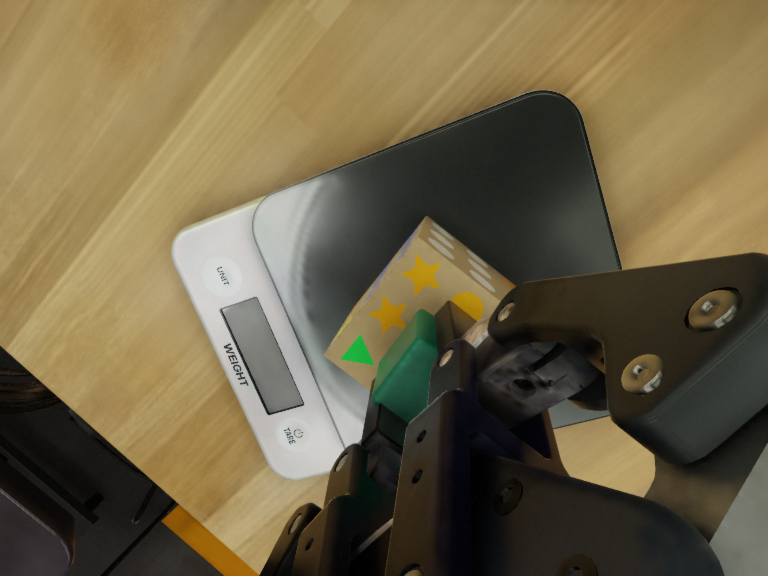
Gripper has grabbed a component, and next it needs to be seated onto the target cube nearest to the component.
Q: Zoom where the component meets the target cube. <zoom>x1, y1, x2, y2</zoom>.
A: <zoom>190, 100, 610, 520</zoom>
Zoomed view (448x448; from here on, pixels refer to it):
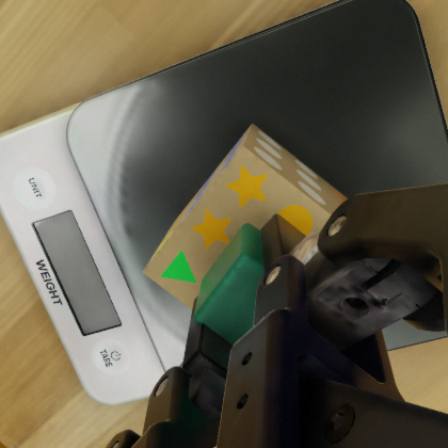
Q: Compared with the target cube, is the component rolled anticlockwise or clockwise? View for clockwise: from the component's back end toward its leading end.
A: Anticlockwise
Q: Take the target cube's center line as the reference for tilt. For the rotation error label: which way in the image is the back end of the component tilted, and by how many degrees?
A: Right, 3°
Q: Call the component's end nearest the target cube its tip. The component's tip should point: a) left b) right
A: b
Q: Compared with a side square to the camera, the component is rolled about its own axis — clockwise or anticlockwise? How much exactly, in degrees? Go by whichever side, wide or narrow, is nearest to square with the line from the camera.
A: Clockwise, 35°
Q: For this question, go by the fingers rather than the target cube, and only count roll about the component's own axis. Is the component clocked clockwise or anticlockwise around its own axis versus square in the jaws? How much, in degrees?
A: Anticlockwise, 6°
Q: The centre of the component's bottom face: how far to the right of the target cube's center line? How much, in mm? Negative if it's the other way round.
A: -0.2
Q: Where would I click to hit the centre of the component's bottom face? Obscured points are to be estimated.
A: [256, 272]
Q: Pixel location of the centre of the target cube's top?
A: [257, 264]
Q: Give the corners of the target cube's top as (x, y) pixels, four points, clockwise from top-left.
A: [243, 145], [382, 255], [269, 370], [141, 272]
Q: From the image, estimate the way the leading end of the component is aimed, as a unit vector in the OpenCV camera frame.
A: [0.09, -0.31, 0.95]
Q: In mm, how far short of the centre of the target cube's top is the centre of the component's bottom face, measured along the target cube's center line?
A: 6.9 mm
